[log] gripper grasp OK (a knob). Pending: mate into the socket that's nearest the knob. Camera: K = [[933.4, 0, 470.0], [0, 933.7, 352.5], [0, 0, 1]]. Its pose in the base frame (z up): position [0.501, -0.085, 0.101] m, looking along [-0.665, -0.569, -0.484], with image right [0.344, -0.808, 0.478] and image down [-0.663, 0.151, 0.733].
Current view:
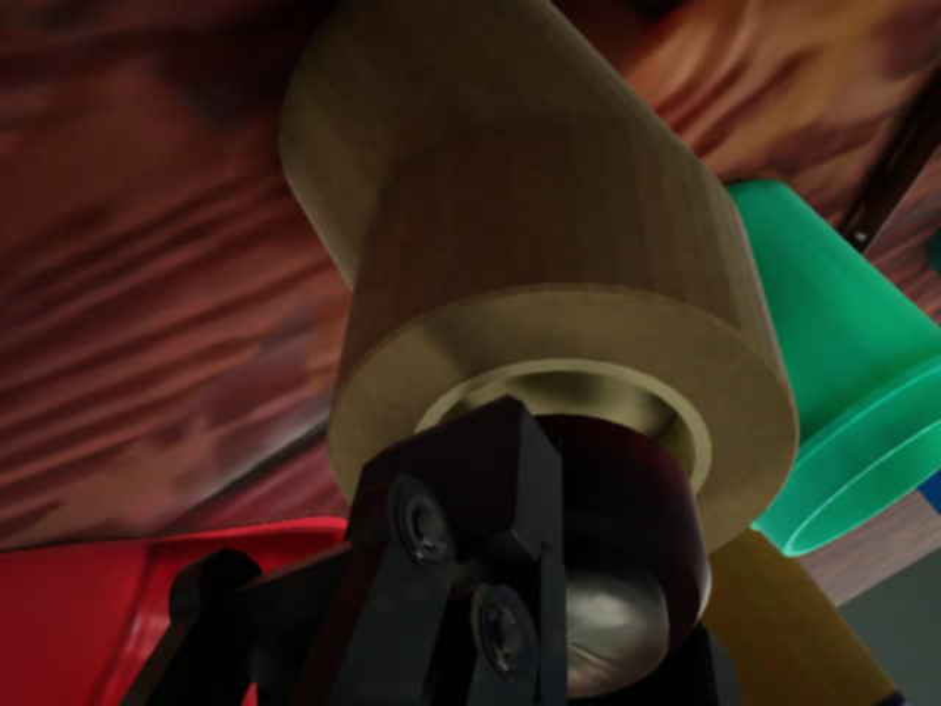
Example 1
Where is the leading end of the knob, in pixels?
[563, 508]
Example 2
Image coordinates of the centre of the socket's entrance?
[558, 465]
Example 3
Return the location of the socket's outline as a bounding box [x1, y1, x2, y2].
[425, 370, 695, 542]
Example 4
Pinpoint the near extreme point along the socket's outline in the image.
[554, 370]
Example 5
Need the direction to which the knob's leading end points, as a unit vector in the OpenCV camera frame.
[0.10, -0.62, 0.77]
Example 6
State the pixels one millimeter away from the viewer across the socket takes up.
5.5
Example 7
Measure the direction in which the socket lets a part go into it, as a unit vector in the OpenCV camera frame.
[0.04, -0.70, 0.72]
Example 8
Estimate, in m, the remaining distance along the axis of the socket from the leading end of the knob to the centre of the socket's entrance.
0.0060 m
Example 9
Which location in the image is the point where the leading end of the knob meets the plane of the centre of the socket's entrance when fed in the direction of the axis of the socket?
[561, 466]
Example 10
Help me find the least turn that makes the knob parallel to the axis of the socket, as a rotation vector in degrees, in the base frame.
[5, -3, 2]
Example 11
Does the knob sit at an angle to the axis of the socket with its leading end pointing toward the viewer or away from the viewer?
away
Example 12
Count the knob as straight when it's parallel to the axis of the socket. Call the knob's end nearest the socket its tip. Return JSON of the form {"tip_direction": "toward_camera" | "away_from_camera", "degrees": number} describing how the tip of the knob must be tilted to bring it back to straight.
{"tip_direction": "toward_camera", "degrees": 6}
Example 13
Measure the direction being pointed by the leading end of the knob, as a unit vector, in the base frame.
[-0.07, -0.62, -0.78]
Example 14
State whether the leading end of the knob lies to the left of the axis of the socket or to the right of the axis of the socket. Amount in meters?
right, 0.0003 m
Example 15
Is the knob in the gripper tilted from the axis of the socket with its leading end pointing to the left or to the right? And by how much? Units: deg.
right, 3 deg
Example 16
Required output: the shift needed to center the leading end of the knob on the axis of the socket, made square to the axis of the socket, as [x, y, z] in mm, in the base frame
[0.0, 0.3, -0.2]
